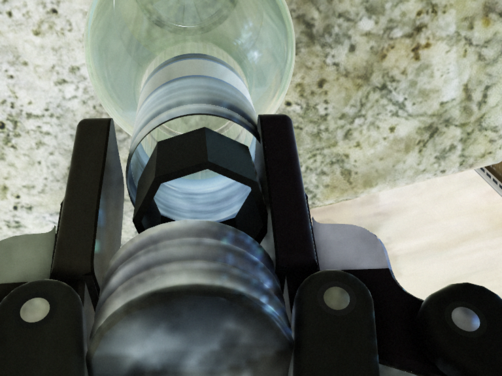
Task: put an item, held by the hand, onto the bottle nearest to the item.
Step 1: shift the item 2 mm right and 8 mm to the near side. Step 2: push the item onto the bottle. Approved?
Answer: Yes. It's already straight, so go ahead.
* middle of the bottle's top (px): [203, 223]
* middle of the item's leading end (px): [191, 292]
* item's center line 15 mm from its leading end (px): [192, 358]
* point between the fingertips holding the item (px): [189, 153]
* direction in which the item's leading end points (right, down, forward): [-0.11, -0.47, 0.88]
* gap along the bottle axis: 9 mm
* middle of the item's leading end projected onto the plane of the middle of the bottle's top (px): [190, 260]
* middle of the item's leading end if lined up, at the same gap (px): [205, 253]
